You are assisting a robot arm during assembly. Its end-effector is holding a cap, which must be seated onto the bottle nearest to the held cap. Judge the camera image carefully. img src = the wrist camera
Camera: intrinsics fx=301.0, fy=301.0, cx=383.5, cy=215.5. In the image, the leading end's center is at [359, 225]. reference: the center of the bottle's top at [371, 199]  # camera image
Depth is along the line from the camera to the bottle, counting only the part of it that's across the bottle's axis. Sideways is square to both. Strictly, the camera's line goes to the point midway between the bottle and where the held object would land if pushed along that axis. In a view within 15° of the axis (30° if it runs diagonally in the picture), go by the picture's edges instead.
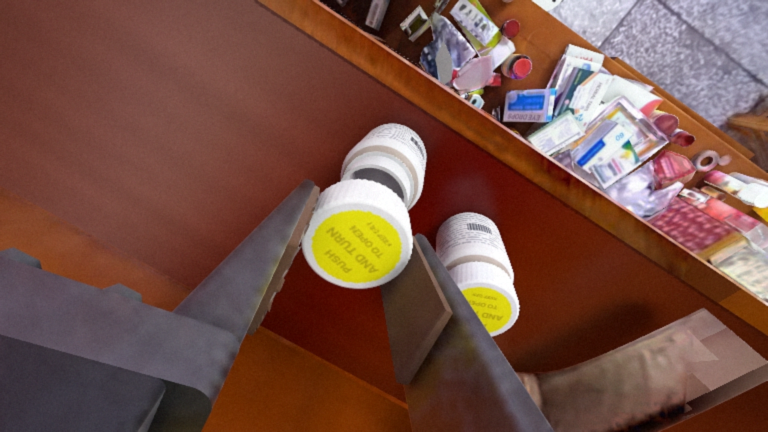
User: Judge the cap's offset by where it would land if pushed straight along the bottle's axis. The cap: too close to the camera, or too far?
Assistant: Too far
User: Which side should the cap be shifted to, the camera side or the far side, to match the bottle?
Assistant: The camera side, 1.7 mm.
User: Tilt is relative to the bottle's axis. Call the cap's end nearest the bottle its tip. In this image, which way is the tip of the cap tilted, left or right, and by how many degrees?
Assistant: Left, 10.4 degrees
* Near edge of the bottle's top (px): [387, 168]
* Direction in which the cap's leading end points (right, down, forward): [-0.01, -0.51, 0.86]
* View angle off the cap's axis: 32.4°
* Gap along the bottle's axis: 2.12 cm
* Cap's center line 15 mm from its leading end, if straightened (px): [349, 246]
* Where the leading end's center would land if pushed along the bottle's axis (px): [370, 202]
